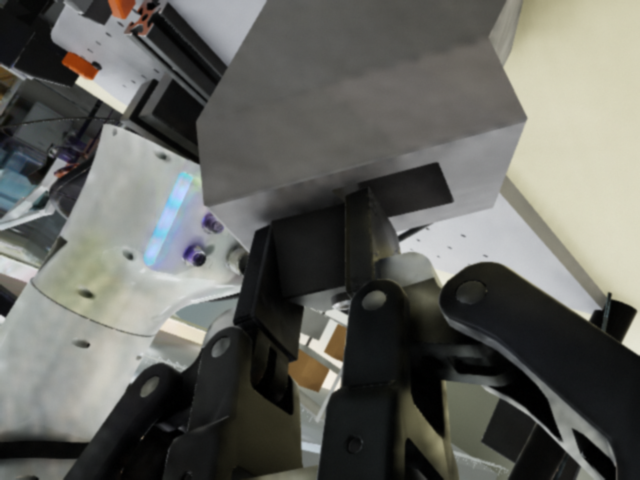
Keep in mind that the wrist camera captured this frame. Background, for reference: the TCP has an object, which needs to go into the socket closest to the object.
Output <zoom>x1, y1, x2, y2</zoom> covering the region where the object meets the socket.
<zoom>160, 40, 550, 430</zoom>
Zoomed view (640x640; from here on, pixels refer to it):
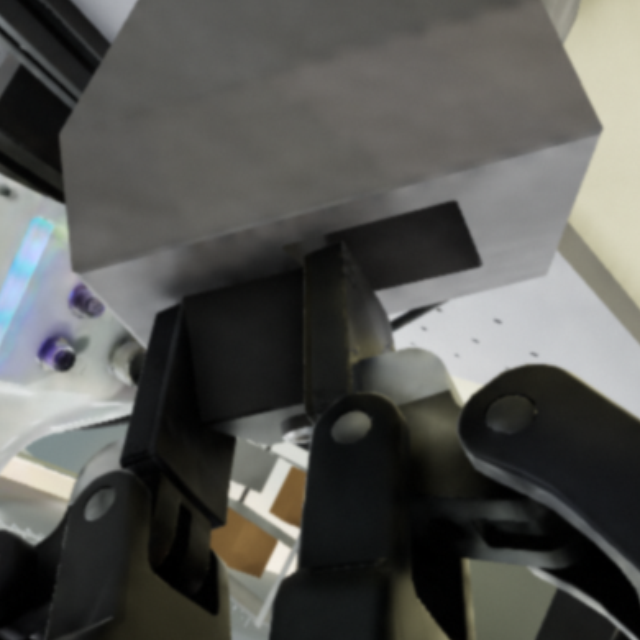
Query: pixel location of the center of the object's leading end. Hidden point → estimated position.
[277, 301]
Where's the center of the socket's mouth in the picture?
[390, 257]
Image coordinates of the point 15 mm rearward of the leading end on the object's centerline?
[292, 372]
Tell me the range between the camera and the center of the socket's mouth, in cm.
14.2 cm
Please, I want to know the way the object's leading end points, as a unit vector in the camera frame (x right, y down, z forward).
[-0.18, -0.90, 0.40]
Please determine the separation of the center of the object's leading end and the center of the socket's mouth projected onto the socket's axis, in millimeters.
2.5 mm
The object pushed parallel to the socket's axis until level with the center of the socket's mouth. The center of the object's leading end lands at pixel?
[275, 290]
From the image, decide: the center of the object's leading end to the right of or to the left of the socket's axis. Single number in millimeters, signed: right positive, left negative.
-23.0
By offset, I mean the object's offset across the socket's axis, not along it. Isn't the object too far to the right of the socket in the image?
No
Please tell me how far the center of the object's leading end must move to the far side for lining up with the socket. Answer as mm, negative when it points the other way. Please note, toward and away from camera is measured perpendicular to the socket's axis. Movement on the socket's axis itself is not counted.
-0.9
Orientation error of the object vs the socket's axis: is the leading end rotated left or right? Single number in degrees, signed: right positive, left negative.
0.6
